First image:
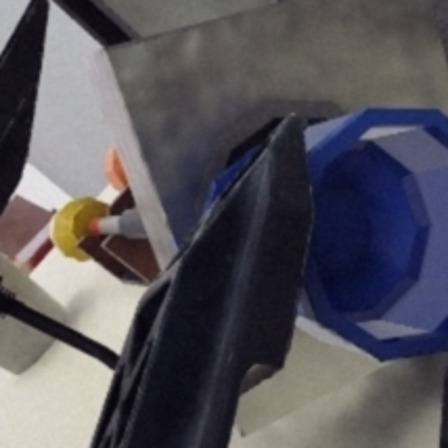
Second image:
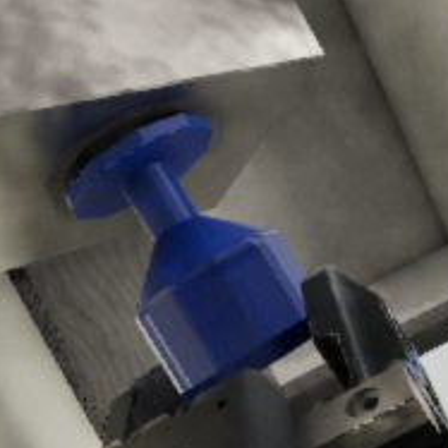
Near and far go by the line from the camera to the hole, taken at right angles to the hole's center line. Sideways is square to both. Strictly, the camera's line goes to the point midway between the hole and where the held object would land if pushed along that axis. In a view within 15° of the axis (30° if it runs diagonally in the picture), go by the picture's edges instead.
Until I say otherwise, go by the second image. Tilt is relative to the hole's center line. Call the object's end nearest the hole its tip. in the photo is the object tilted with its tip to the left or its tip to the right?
left
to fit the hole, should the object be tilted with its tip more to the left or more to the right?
right
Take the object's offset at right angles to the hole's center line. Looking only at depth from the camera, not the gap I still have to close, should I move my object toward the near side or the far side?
Toward the far side.
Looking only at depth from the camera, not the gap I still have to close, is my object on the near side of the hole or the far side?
It's on the near side.
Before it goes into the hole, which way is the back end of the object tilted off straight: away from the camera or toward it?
The back end is tilted 6.4° away from the camera.
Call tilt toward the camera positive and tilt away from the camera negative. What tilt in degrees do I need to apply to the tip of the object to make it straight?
-6.4°
